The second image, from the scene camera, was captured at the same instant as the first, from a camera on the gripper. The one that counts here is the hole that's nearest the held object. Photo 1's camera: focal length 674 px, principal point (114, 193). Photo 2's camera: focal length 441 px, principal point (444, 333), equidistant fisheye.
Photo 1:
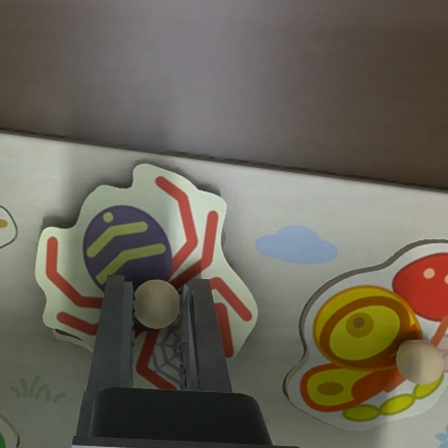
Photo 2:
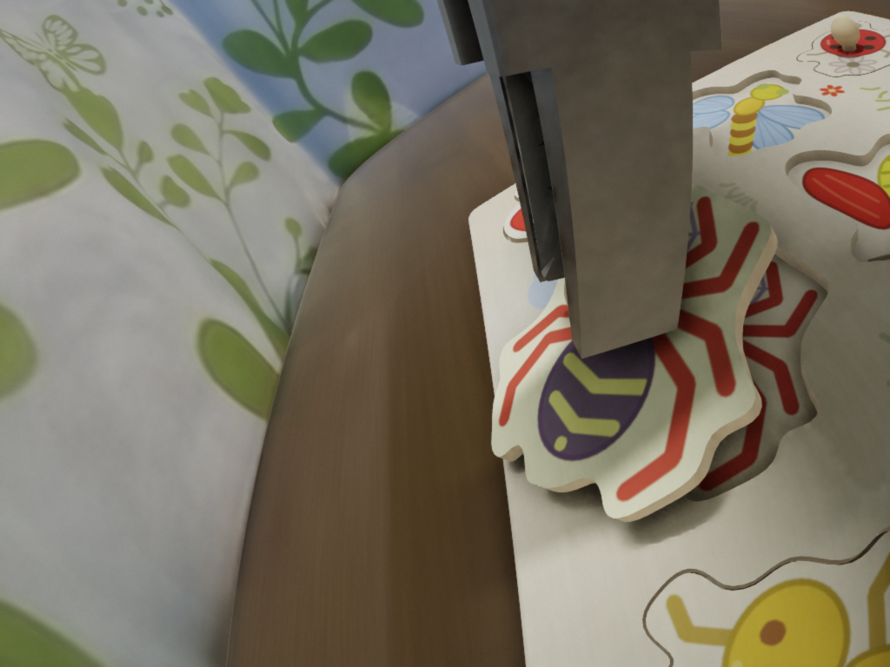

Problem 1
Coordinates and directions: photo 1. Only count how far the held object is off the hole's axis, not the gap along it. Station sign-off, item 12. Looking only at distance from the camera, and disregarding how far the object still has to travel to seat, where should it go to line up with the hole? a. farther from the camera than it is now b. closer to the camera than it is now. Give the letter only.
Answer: a

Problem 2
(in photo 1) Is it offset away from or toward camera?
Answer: Toward

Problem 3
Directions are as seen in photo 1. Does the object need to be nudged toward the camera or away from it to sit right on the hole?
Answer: Away from it

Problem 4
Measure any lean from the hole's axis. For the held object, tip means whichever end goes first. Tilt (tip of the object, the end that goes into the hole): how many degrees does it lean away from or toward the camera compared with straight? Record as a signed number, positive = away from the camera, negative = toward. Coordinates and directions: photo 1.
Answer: 16°

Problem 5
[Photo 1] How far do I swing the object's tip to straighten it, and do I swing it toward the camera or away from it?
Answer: 16°, toward the camera

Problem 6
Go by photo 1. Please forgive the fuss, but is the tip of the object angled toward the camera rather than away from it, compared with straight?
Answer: No

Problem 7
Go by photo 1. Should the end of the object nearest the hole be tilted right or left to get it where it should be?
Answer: right

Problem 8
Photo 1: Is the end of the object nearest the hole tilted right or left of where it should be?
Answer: left

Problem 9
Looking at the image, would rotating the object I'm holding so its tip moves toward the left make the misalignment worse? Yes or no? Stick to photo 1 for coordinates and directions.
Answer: Yes
